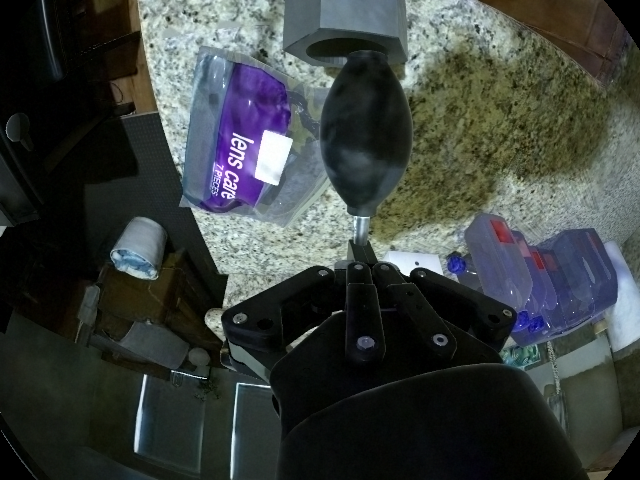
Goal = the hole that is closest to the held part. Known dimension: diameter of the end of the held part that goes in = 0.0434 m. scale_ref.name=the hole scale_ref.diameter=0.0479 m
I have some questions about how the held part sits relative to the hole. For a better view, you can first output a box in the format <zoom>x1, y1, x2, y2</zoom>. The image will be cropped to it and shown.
<zoom>210, 20, 500, 310</zoom>
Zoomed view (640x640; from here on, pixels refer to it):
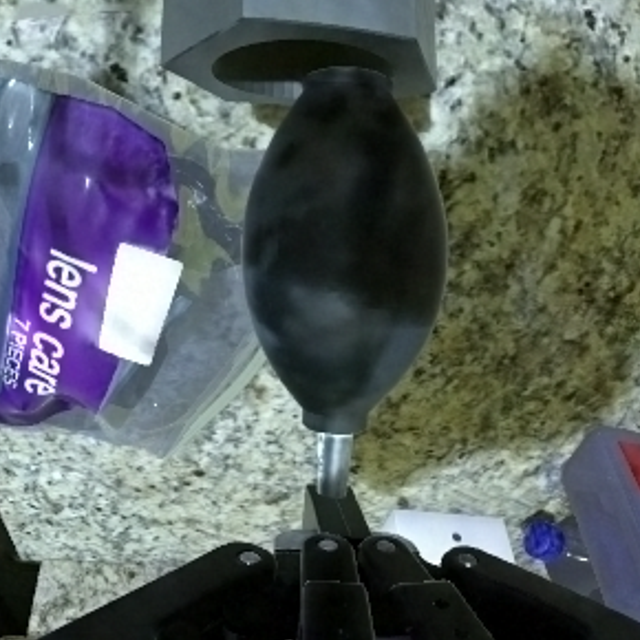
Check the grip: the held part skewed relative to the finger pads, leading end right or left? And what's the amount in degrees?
2° left
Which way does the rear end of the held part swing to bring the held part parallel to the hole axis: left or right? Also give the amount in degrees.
1° left
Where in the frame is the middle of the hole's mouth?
[304, 73]
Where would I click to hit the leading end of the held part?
[347, 81]
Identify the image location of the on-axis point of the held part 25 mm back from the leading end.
[347, 167]
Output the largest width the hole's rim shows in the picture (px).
184
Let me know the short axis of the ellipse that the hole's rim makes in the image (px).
59
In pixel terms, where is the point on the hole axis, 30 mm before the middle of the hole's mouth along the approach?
[302, 178]
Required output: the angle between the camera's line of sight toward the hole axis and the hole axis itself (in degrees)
70
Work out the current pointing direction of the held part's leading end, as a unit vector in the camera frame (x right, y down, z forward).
[0.01, -0.93, -0.36]
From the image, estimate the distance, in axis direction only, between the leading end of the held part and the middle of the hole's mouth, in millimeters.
1.2
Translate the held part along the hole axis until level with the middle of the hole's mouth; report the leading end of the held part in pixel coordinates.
[347, 76]
